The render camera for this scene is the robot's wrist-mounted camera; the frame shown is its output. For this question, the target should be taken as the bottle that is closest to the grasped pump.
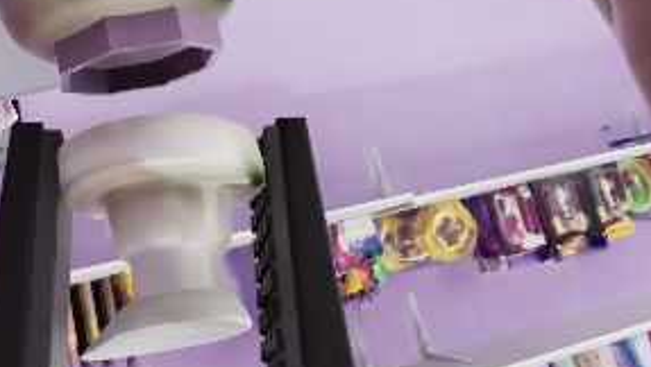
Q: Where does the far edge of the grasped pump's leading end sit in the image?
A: x=162, y=178
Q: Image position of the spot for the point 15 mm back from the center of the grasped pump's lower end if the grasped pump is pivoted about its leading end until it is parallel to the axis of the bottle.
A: x=178, y=245
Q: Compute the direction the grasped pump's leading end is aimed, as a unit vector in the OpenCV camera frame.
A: [-0.09, -0.89, 0.45]
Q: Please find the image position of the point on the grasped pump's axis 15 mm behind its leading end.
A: x=164, y=244
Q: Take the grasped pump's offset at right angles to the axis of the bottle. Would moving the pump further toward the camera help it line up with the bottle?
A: Yes
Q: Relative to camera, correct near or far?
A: Near
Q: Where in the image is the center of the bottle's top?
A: x=140, y=71
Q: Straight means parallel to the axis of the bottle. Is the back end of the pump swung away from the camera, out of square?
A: No
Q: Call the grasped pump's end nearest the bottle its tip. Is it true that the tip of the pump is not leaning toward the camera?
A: Yes
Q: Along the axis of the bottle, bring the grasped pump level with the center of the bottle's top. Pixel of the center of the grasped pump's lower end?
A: x=143, y=81
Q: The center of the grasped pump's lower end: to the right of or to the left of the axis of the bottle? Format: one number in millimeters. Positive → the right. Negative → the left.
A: 0.1
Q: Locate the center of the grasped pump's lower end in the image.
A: x=158, y=148
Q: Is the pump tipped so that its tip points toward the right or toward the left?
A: Its tip points toward the right.
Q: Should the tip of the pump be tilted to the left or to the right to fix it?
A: The tip should be tilted to the left.
